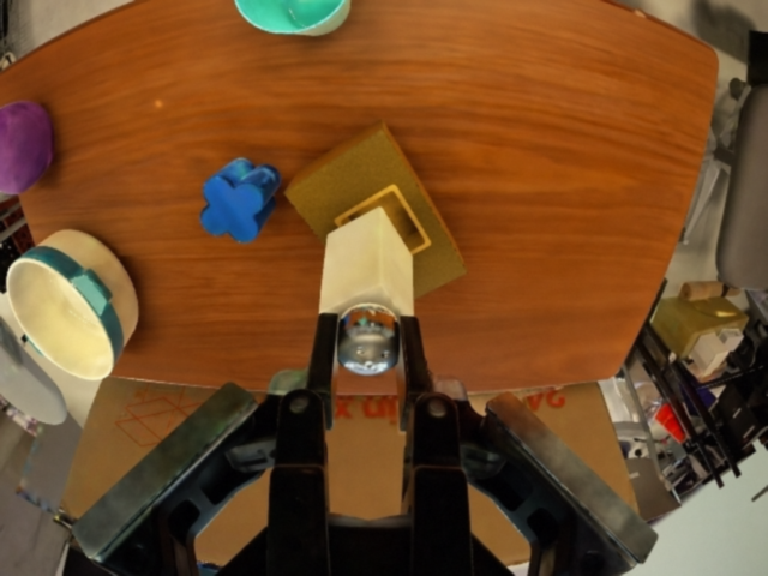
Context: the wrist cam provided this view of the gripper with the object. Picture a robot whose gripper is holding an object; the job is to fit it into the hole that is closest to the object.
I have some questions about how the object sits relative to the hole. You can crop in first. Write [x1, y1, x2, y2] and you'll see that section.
[200, 130, 490, 420]
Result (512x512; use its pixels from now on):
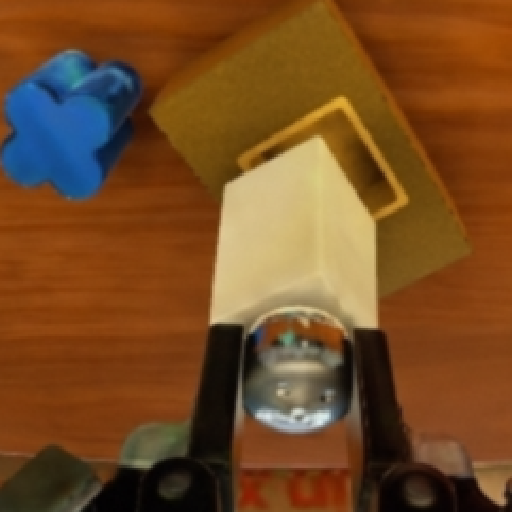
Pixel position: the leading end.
[301, 203]
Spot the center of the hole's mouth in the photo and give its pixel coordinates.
[324, 180]
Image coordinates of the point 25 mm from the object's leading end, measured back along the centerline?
[300, 253]
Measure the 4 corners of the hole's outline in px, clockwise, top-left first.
[245, 161], [341, 105], [400, 199], [309, 248]
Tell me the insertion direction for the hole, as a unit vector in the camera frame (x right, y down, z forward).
[-0.02, -0.56, 0.83]
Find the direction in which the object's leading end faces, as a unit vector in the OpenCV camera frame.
[-0.02, -0.61, 0.79]
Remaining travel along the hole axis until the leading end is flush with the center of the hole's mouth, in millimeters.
12 mm
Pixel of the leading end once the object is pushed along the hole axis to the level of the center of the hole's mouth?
[301, 186]
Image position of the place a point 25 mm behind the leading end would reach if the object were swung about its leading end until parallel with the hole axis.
[300, 248]
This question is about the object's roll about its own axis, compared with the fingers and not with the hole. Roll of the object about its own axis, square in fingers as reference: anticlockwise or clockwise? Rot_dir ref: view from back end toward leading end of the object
Anticlockwise
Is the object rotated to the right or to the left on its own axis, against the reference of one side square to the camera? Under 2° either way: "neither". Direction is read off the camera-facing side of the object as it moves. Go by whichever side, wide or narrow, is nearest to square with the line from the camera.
Left
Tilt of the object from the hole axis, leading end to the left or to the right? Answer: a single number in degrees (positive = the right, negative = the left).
0
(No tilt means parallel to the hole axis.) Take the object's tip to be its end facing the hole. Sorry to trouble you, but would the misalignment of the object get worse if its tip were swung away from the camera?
No
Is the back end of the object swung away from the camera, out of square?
Yes
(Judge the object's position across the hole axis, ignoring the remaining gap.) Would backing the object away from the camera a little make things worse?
Yes
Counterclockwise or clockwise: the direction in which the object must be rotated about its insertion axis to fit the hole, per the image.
counterclockwise
